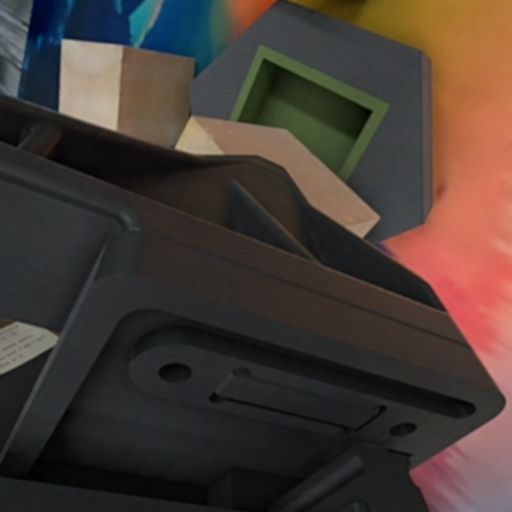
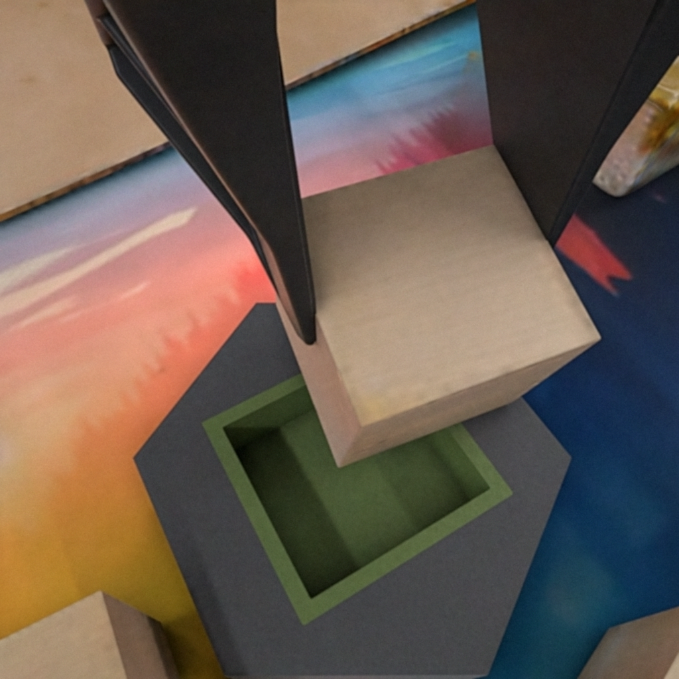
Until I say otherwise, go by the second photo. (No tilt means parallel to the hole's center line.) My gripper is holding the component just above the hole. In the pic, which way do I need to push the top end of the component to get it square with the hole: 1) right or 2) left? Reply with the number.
2
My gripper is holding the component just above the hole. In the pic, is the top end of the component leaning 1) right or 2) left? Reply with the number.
1
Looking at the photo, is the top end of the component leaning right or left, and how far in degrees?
Right, 6.0°
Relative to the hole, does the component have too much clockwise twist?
Yes.
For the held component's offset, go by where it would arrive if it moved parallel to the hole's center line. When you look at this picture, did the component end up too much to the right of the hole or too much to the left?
right
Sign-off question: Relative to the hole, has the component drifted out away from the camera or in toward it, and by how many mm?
Out away from the camera, 34.4 mm
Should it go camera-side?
Yes.
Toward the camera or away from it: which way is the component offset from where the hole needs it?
Away
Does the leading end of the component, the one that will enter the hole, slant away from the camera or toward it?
away
